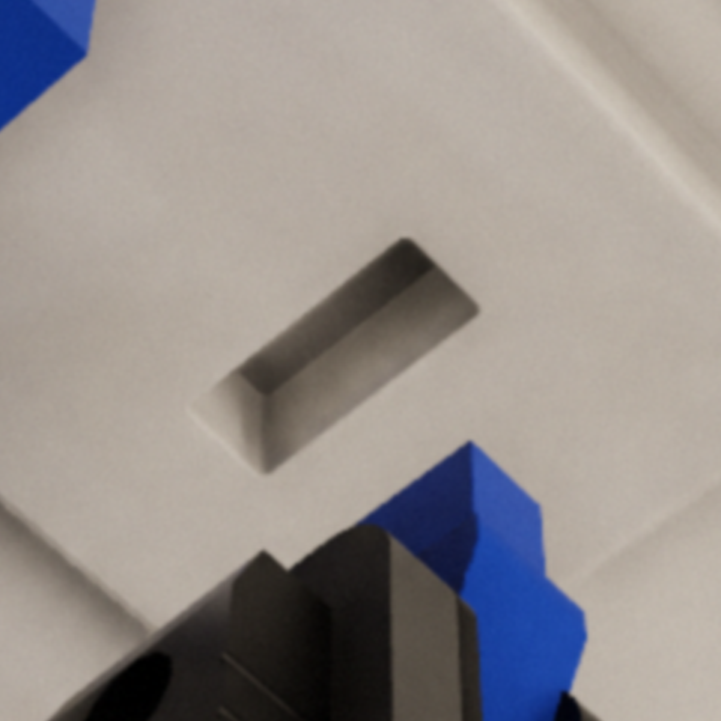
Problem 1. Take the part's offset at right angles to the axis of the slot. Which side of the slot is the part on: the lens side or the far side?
the lens side
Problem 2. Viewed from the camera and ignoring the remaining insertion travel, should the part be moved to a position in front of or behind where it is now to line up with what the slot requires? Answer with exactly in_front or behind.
behind
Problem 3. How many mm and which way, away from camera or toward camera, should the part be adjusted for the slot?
2 mm away from the camera.
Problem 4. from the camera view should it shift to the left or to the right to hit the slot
to the left
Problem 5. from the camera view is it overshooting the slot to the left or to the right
to the right
